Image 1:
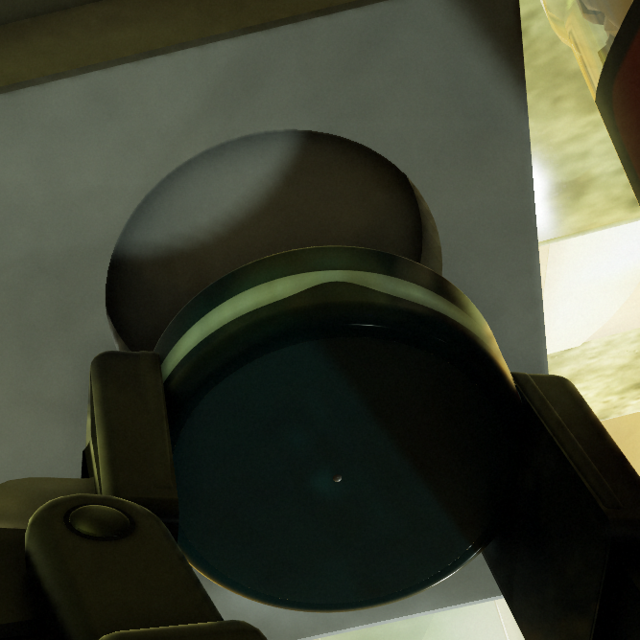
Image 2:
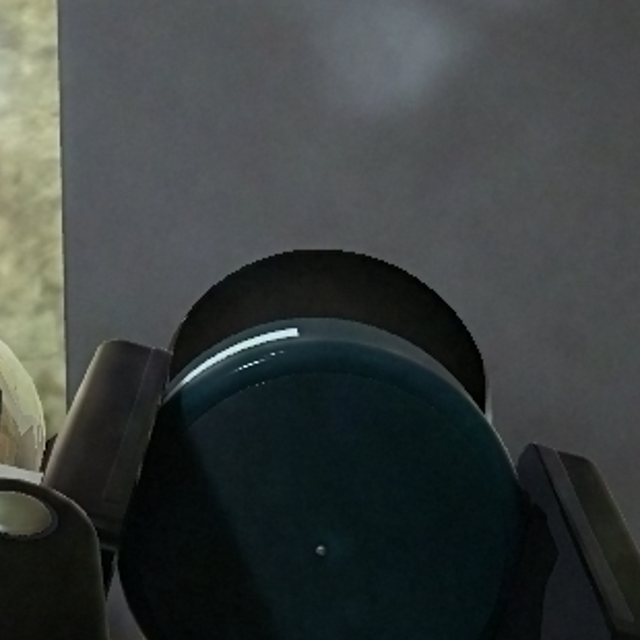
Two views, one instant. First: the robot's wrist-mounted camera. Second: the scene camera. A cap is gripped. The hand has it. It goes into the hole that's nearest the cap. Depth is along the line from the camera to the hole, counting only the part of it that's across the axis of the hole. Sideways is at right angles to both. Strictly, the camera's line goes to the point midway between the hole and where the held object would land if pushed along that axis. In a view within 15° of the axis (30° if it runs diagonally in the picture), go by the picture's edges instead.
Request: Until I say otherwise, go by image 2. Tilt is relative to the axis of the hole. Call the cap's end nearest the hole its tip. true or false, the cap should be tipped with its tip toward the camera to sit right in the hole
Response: true
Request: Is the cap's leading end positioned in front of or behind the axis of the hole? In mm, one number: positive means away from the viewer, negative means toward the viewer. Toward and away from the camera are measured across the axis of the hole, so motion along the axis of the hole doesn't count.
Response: 0.5
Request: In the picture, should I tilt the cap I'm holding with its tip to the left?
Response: No
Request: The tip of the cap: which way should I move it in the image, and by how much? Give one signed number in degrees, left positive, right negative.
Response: -6°
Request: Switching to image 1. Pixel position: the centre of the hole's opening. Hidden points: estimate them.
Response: [274, 289]
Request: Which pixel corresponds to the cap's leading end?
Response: [319, 399]
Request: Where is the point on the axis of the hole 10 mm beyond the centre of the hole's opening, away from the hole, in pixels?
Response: [290, 325]
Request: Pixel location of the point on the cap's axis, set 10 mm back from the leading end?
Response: [331, 452]
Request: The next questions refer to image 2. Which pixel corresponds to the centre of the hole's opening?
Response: [321, 414]
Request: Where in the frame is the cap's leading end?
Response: [312, 499]
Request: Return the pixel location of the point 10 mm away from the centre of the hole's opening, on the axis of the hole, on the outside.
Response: [317, 438]
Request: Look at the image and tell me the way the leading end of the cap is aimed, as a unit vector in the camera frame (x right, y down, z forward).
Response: [0.04, -0.16, 0.99]
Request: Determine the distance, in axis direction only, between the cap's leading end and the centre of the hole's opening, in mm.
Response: 28.9 mm
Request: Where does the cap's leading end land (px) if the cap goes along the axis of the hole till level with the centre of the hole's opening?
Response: [325, 418]
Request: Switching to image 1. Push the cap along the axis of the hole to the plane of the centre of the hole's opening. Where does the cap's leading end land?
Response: [269, 286]
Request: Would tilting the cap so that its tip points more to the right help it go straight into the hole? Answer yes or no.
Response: no
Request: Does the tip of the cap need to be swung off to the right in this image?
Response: No.
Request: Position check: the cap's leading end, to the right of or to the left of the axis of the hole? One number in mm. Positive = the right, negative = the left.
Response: -0.4
